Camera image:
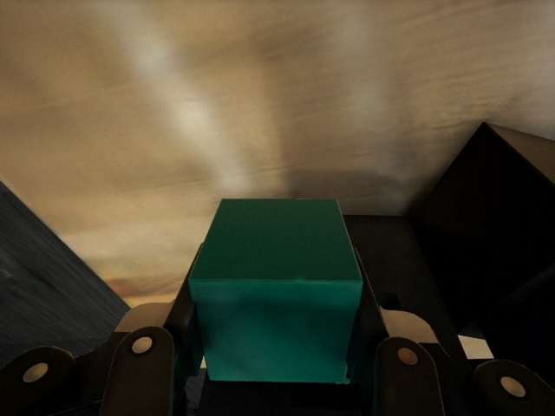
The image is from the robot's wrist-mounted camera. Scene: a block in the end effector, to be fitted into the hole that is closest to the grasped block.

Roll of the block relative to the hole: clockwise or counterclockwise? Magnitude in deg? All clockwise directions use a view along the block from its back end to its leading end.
1° counterclockwise
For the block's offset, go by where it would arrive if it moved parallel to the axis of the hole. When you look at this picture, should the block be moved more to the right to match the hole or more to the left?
right
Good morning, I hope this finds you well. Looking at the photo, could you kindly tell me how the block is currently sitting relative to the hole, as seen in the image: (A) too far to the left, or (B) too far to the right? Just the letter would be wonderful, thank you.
A
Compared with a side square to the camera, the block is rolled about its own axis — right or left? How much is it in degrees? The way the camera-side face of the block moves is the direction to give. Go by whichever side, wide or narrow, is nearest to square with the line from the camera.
2° left
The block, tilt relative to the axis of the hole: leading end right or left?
Right
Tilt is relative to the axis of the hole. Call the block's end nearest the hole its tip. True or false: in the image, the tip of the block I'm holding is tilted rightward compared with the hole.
True
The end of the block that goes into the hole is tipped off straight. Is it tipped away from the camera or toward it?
toward
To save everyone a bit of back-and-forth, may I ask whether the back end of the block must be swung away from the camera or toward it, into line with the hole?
Toward
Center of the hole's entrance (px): [352, 341]
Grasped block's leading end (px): [280, 327]
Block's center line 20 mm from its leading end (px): [279, 290]
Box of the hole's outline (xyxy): [291, 289, 434, 414]
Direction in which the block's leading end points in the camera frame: [0.02, 0.87, 0.49]
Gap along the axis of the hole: 5 mm
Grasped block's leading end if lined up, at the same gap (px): [354, 335]
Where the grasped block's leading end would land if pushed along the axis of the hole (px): [280, 333]
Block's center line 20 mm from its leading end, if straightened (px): [279, 299]
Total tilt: 12°
